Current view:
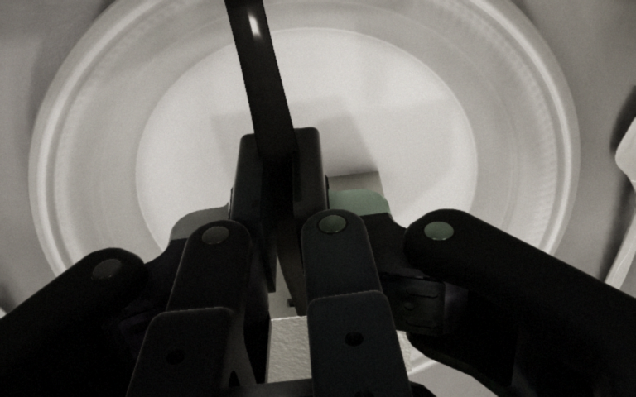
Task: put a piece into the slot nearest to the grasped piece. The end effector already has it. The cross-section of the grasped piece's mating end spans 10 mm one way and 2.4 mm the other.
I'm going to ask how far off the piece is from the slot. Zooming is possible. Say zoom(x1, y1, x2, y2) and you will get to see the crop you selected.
zoom(260, 220, 420, 380)
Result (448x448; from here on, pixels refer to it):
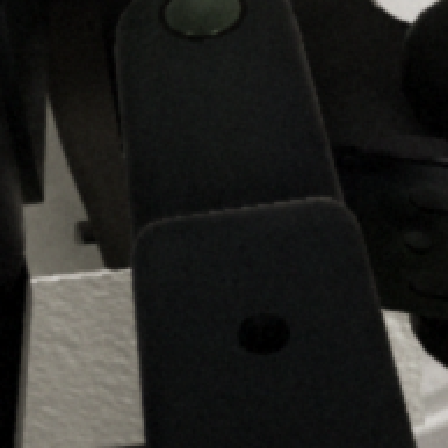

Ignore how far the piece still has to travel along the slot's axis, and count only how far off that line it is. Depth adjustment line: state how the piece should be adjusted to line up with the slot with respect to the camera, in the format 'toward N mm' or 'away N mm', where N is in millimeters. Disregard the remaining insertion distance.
away 8.2 mm

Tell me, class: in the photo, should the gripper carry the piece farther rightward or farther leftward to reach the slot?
It should carry it farther leftward.

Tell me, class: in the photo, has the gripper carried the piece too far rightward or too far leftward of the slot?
It has carried it too far rightward.

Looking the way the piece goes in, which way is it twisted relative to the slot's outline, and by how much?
Counterclockwise, 7°

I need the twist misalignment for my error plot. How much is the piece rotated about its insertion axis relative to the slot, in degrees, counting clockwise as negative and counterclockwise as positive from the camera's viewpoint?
7°

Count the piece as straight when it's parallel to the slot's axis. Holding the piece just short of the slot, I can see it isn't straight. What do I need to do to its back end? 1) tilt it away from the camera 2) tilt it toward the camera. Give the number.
1

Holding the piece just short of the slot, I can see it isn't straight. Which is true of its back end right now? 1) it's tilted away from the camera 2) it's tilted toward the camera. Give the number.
2
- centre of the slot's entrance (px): (123, 228)
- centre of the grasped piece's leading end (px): (140, 263)
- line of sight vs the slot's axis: 44°
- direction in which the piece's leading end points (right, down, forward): [0.12, 0.72, 0.69]
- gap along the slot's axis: 2.4 mm
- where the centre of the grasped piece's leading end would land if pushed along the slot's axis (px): (142, 277)
